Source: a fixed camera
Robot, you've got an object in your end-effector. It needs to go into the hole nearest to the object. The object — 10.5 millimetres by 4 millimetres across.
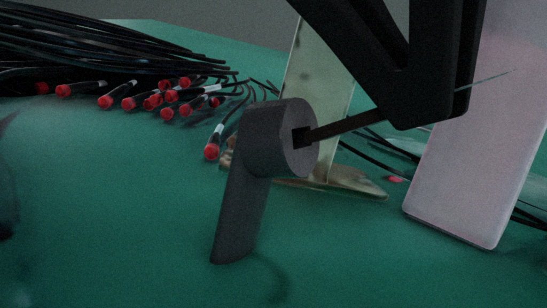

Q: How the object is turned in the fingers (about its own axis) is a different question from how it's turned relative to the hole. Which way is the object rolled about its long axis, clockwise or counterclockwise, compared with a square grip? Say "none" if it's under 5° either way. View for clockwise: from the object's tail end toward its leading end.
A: none
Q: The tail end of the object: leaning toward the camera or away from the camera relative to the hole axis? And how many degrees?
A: toward, 11.7°
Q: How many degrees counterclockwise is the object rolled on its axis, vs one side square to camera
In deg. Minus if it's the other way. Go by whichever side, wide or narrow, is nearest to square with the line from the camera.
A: -3.4
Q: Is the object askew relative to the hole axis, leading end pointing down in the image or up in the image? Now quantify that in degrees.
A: down, 11.5°
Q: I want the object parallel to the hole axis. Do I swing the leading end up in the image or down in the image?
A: up
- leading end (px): (313, 136)
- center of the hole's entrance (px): (302, 137)
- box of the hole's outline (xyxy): [291, 125, 311, 150]
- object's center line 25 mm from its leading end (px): (377, 115)
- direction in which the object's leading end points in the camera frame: [-0.69, 0.22, 0.68]
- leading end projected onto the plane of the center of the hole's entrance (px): (302, 137)
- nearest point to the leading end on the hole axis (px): (312, 136)
